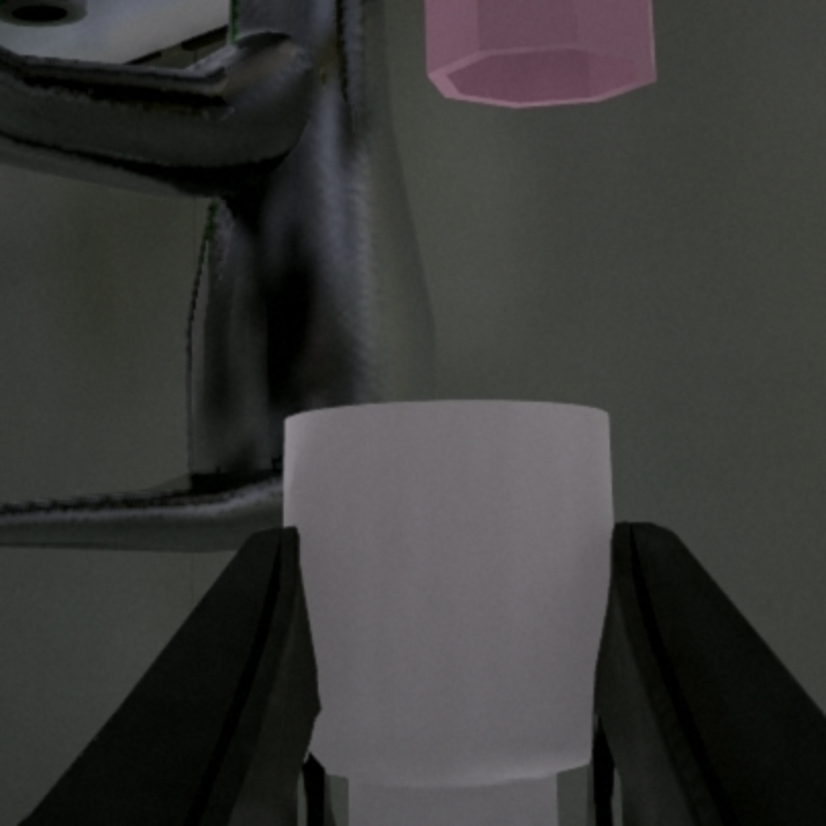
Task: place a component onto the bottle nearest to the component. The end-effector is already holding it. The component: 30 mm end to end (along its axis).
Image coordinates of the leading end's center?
[447, 419]
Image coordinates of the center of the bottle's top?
[544, 77]
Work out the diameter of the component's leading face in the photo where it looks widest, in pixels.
323 px
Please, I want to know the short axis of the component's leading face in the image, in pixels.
35 px
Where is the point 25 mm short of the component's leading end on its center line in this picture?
[452, 788]
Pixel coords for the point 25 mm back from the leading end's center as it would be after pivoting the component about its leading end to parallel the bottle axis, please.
[458, 783]
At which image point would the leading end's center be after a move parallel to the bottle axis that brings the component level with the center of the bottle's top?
[437, 74]
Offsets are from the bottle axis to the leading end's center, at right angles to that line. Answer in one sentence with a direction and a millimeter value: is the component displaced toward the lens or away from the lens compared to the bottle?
It is displaced 2.0 mm toward the lens.
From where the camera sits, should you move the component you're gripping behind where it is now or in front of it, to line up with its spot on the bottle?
Behind
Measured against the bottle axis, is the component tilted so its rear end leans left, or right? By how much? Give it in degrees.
left, 1 degree
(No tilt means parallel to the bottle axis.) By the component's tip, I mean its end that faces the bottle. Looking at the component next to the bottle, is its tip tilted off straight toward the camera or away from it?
Its tip is tilted off away from the camera.
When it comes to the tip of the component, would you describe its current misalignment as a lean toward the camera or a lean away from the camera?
Away
